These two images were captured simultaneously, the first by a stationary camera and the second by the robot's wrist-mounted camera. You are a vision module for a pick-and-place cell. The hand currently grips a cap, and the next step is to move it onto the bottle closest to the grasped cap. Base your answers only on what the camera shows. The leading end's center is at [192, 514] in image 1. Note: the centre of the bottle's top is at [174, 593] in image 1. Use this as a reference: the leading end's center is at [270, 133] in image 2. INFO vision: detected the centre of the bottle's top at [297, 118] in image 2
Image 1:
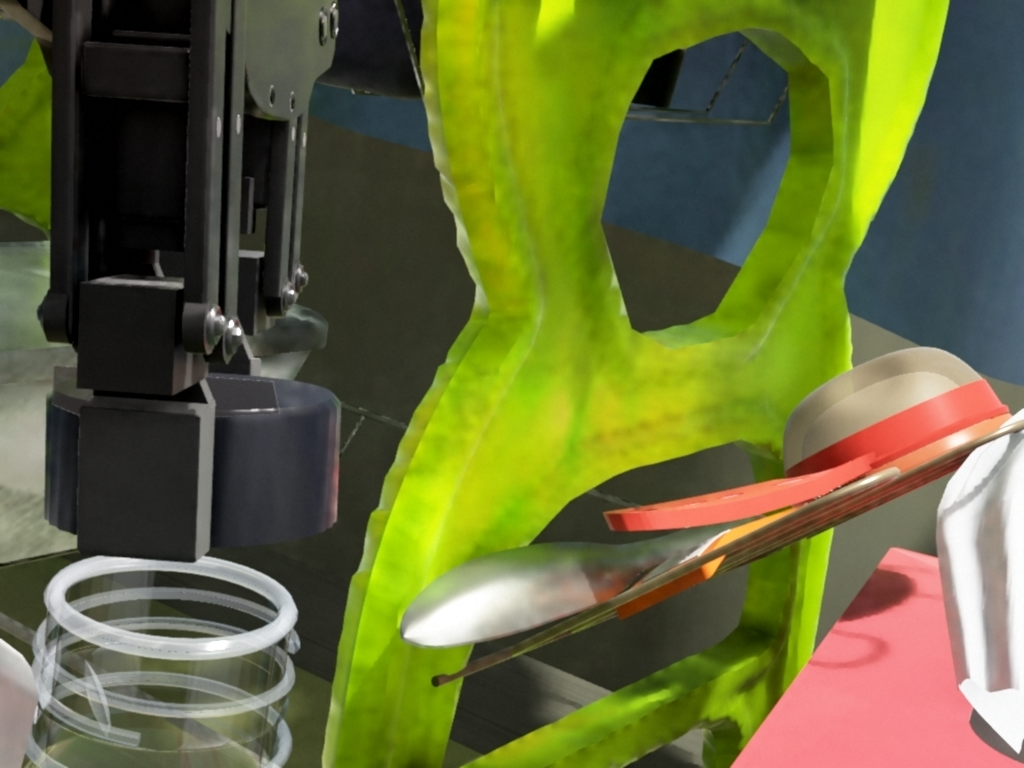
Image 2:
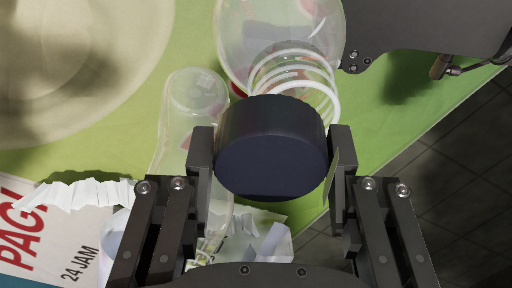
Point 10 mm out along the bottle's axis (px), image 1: [182, 522]
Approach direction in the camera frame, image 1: [-0.15, 0.97, 0.21]
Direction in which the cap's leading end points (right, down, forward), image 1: [-0.05, 0.99, 0.13]
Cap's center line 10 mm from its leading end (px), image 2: [270, 154]
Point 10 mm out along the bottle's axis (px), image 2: [301, 135]
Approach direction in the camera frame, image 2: [-0.06, -0.68, 0.73]
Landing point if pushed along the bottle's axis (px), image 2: [268, 120]
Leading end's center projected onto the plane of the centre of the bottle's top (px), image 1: [186, 565]
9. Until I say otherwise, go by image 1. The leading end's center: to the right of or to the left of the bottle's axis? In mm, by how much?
1 mm right
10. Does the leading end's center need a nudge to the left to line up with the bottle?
Yes
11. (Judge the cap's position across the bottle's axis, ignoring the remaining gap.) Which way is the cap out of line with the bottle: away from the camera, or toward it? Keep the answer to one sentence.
It is out of line away from the camera.
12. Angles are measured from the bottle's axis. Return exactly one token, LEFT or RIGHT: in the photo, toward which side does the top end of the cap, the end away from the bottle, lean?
LEFT
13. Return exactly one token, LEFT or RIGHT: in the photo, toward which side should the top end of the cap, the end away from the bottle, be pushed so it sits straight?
RIGHT
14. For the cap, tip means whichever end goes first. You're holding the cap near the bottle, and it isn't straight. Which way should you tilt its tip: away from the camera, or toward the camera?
away
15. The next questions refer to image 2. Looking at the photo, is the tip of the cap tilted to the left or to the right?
To the right.
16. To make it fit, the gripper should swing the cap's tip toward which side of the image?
Left
